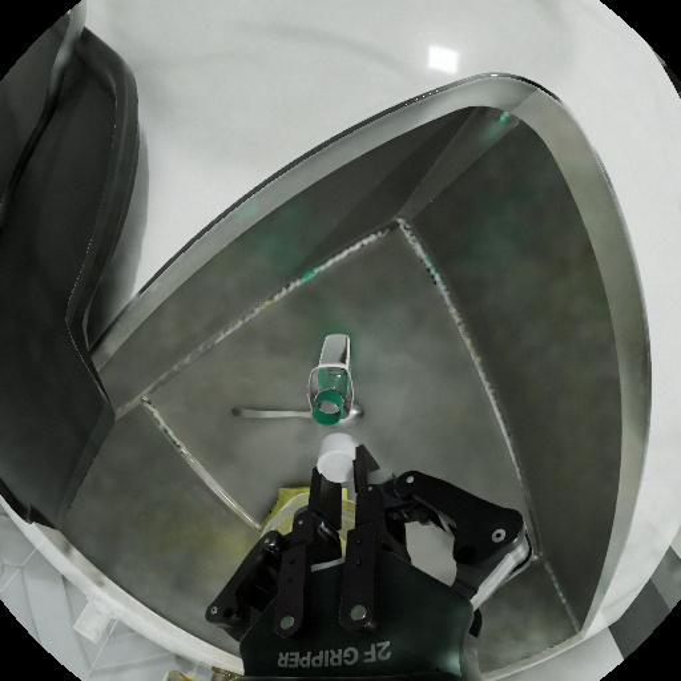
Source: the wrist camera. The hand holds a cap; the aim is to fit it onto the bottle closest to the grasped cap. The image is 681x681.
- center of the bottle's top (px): x=327, y=413
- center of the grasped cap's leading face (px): x=339, y=449
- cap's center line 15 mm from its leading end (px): x=338, y=464
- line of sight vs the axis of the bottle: 31 degrees
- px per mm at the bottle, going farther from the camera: 1.3
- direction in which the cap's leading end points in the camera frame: [0.05, -0.25, 0.97]
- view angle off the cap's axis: 36 degrees
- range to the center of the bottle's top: 19.9 cm
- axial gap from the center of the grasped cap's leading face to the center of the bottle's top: 28.6 mm
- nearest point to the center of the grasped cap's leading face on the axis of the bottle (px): x=322, y=437
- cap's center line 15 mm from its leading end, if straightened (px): x=338, y=464
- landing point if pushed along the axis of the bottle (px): x=342, y=424
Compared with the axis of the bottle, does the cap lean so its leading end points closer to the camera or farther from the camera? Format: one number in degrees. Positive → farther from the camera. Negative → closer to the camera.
1
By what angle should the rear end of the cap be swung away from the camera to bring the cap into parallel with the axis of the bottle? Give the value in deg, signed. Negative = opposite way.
1
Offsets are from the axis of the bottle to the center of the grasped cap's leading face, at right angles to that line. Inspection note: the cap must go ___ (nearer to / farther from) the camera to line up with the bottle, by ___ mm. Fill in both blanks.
Nearer to, 6.8 mm
